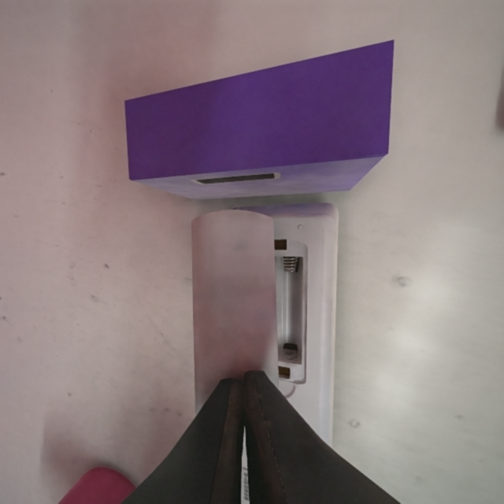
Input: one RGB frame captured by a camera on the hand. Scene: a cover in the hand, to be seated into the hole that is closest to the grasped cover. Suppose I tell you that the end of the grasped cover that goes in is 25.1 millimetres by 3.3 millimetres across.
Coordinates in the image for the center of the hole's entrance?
[234, 179]
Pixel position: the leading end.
[232, 210]
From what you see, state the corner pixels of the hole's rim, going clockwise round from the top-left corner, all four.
[194, 179], [273, 172], [276, 178], [203, 184]
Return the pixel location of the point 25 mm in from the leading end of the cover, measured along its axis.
[234, 291]
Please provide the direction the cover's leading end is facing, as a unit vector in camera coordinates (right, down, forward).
[-0.03, -1.00, 0.02]
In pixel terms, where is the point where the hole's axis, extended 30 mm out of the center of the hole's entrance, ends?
[236, 262]
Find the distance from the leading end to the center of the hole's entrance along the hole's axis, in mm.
12.1 mm
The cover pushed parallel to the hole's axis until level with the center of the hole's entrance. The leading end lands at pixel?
[232, 170]
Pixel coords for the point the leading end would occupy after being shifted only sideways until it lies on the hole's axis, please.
[235, 213]
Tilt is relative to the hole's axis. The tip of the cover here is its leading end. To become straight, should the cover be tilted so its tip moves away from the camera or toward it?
It should be tilted so its tip moves toward the camera.
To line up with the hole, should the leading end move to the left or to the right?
right
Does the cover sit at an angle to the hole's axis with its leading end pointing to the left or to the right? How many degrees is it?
left, 1°
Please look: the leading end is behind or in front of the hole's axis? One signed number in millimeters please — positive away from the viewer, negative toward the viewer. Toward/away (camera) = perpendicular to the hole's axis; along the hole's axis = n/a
-9.6
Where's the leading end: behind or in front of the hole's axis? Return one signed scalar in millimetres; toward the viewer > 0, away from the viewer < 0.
9.6
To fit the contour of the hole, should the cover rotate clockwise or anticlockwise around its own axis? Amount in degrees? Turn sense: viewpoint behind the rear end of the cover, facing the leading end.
anticlockwise, 19°
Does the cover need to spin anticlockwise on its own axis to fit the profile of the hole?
yes
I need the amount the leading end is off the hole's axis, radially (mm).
9.7 mm
